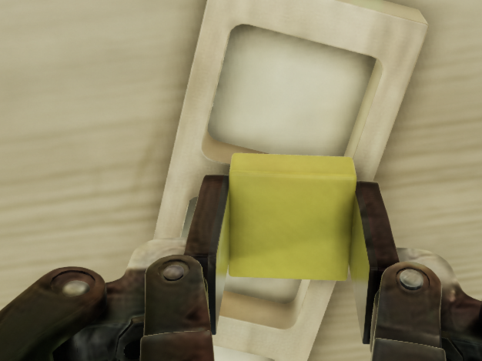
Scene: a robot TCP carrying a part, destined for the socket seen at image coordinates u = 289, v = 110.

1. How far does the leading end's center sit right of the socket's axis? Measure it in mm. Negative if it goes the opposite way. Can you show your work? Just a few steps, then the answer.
Leading end at [289, 206], socket at [289, 110]
Gap along the axis ≈ 3.2 mm
Pushed straight in, it lands at [289, 199]
Its miss has a component of 1.4 px right
Scale that way ≈ 3.76 px/mm
Offset = 1.4 / 3.76 = 0.4 mm
Final answer: 0.4

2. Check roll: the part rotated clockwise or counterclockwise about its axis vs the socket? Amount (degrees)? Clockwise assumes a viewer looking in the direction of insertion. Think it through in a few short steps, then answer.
Across its leading end, its midline runs from [231, 203] to [348, 208]
Matched to the socket, that would run from [233, 192] to [346, 219]
So it's rolled about 13° counterclockwise
Final answer: 13° counterclockwise

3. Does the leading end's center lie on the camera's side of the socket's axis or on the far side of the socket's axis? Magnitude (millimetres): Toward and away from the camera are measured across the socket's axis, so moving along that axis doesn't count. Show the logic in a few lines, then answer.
Leading end at [289, 206], socket at [289, 110]
Gap along the axis ≈ 3.2 mm
Pushed straight in, it lands at [289, 199]
Its miss has a component of 89.1 px away from the camera
Scale that way ≈ 3.34 px/mm
Offset = 89.1 / 3.34 = 26.7 mm
Final answer: 26.7 mm to the far side
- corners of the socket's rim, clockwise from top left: [231, 20], [387, 60], [341, 192], [198, 157]
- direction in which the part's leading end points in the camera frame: [0.02, -0.38, 0.92]
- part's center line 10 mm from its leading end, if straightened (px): [289, 227]
